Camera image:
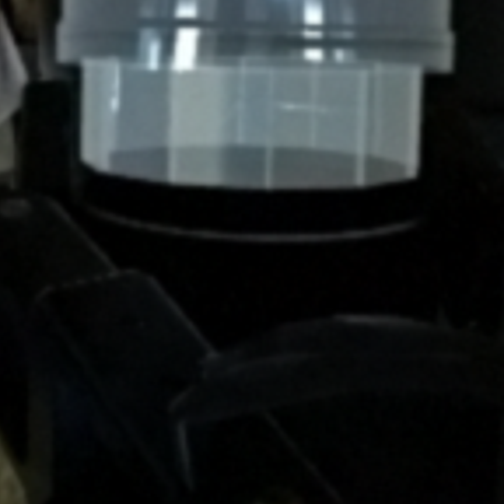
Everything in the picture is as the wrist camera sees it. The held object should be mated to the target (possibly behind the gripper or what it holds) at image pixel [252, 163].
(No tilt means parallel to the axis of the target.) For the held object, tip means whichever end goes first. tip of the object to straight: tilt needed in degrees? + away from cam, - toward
+3°
